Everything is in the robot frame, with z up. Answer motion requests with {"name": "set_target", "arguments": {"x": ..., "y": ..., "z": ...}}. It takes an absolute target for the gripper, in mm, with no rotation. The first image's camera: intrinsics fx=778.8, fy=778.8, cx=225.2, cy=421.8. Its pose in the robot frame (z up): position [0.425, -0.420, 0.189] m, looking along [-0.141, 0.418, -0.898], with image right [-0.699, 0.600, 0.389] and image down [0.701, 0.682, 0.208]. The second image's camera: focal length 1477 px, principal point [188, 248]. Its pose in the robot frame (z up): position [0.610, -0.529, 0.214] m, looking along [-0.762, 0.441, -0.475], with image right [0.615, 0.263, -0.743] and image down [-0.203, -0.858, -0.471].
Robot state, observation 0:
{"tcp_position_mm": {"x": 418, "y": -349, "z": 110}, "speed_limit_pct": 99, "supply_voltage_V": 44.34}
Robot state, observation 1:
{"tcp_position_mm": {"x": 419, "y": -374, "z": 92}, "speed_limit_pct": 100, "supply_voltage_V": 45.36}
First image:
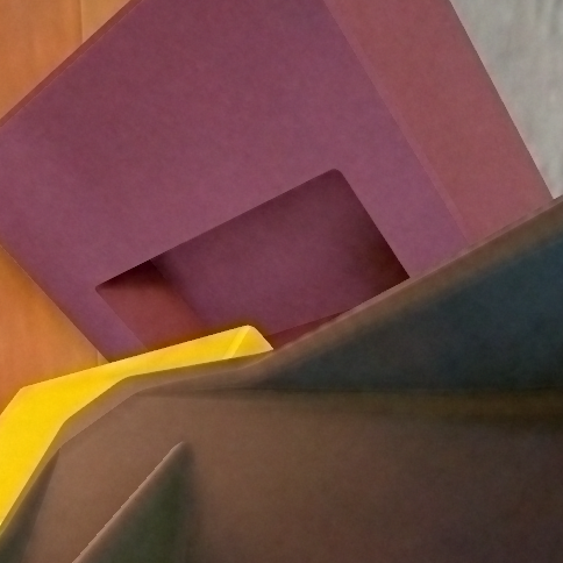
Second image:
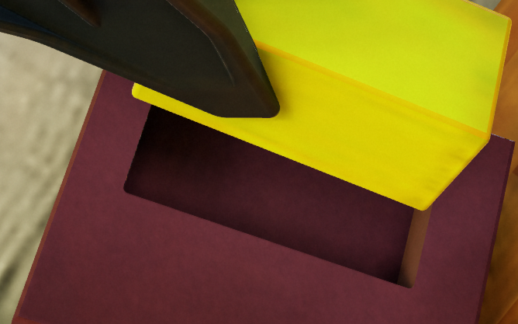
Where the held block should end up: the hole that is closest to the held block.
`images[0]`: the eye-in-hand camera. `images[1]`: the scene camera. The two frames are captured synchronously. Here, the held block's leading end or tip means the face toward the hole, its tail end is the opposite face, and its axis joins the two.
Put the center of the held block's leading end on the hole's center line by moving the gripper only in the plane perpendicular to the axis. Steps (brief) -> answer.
Now at {"x": 419, "y": -374, "z": 92}
Move by {"x": 3, "y": 3, "z": -5}
x: 419 + 3 = 422
y: -374 + 3 = -371
z: 92 - 5 = 87
Answer: {"name": "set_target", "arguments": {"x": 422, "y": -371, "z": 87}}

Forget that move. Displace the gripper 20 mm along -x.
{"name": "set_target", "arguments": {"x": 399, "y": -374, "z": 92}}
